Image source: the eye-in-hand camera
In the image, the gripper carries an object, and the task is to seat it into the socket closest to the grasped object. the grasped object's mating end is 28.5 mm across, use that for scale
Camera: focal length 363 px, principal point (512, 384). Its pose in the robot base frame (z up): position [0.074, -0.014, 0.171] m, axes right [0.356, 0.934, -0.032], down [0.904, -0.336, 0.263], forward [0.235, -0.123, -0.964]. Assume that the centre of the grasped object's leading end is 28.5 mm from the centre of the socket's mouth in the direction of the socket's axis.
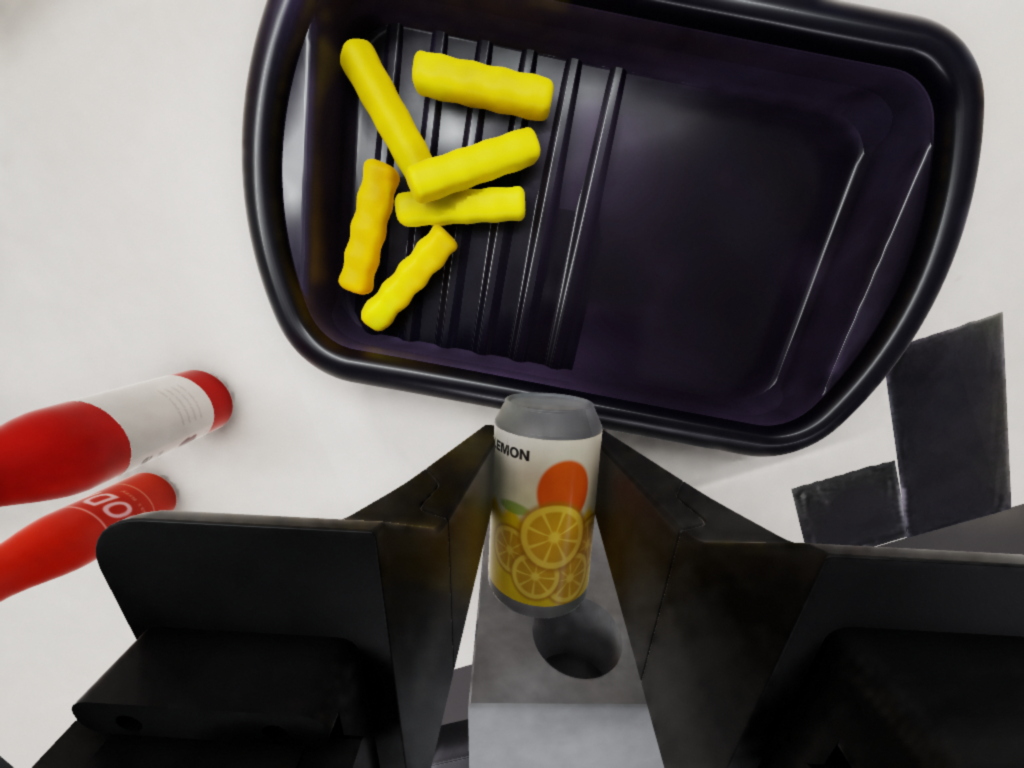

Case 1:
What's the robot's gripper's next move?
Tilt the object's rear end 6.7° toward the camera, pivoting on its leading end. Move the object 13 mm right and 11 mm away from the camera. Then push it straight in.
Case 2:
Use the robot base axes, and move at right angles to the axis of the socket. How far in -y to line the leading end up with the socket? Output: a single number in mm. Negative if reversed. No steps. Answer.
-13
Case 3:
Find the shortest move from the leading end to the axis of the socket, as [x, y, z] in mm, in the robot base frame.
[5.4, 13.2, -9.1]
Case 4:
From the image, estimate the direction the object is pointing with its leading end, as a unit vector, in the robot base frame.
[0.91, -0.40, 0.11]
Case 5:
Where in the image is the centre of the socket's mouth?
(576, 632)
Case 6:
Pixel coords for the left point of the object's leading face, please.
(489, 573)
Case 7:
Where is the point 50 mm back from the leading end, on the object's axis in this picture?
(548, 410)
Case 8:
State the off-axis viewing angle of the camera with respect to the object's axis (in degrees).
53.0°
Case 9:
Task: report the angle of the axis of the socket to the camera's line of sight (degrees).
41.3°
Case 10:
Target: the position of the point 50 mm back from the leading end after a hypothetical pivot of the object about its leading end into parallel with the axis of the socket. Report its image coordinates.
(545, 416)
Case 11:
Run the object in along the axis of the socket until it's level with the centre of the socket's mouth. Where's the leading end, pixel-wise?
(533, 657)
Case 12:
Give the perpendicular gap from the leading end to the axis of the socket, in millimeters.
17 mm
